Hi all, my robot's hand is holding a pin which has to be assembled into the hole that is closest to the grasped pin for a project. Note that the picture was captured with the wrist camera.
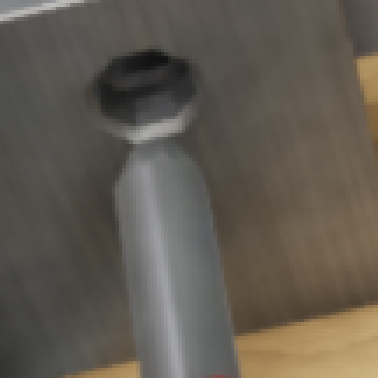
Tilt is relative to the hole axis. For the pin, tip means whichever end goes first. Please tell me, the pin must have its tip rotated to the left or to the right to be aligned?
To the right.
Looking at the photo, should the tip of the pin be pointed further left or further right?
It should be pointed further right.
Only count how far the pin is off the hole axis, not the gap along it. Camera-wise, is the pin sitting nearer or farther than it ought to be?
farther
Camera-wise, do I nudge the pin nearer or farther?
nearer
